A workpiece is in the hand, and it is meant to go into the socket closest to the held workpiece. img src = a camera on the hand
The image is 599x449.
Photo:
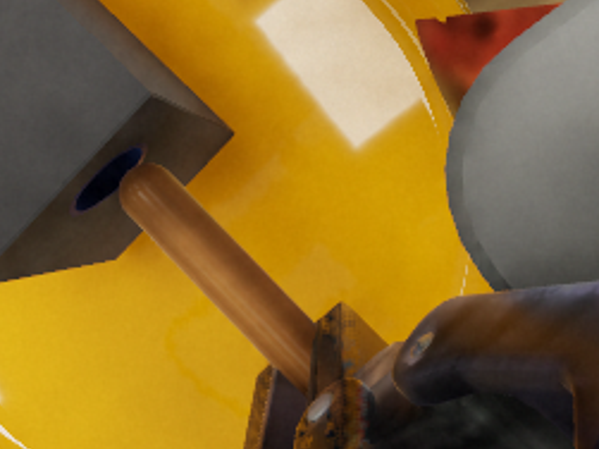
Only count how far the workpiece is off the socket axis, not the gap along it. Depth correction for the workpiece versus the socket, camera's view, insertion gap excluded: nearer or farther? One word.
farther

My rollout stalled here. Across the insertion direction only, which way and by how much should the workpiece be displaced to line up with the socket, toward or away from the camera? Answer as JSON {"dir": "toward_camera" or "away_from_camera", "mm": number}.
{"dir": "away_from_camera", "mm": 5}

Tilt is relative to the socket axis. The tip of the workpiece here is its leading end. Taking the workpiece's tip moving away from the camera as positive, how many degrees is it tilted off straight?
-8°

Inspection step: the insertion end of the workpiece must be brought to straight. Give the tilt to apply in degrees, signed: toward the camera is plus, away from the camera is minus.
-8°

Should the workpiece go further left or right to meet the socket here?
left

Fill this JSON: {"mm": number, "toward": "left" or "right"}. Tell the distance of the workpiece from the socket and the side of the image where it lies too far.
{"mm": 3, "toward": "right"}
